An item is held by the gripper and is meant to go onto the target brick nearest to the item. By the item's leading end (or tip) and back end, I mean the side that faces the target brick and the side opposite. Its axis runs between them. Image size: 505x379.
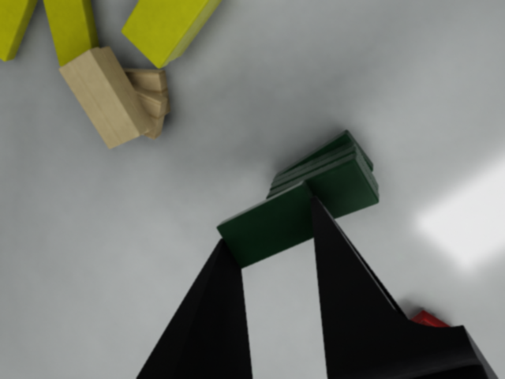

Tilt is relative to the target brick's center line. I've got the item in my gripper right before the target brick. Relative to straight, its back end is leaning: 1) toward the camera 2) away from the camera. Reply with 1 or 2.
1

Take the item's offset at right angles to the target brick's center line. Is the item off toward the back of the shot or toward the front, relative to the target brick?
Toward the back

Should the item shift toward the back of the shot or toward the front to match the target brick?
Toward the front

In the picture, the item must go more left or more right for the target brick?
More right

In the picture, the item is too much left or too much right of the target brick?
Too much left

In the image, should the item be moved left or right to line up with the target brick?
Right
